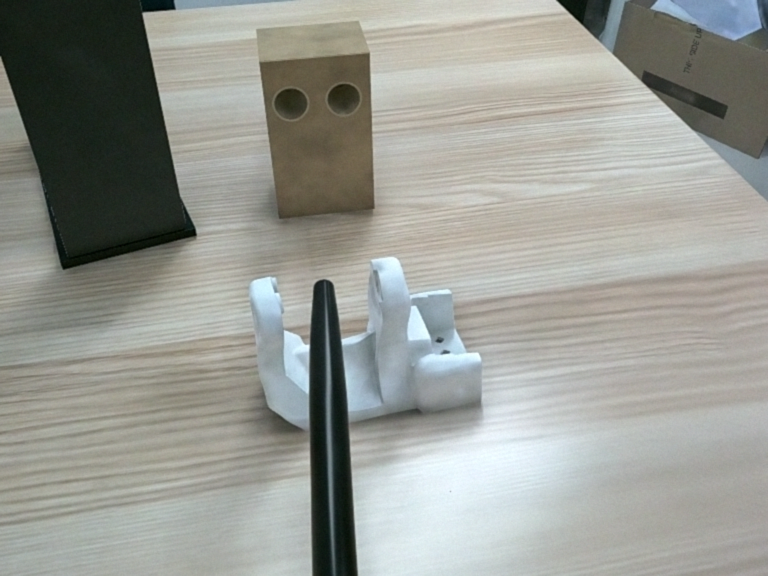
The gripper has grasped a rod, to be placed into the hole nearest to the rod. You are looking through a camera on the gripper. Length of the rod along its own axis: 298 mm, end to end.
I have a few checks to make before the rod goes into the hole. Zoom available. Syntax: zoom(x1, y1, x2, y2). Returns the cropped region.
zoom(100, 50, 500, 450)
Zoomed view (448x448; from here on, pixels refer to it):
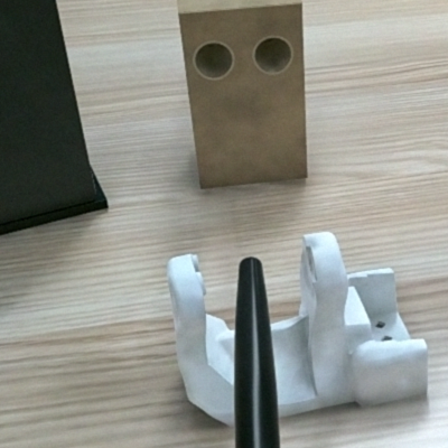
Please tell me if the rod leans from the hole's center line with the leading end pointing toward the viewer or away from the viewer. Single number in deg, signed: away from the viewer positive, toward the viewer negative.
-6
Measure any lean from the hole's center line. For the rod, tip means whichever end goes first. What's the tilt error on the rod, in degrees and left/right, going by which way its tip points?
5° right
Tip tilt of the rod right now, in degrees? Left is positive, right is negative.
-5°
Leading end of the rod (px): (250, 261)
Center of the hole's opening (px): (213, 60)
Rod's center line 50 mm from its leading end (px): (256, 396)
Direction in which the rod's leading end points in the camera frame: [-0.08, -0.72, 0.69]
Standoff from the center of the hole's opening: 135.4 mm
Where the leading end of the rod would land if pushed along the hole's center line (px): (218, 60)
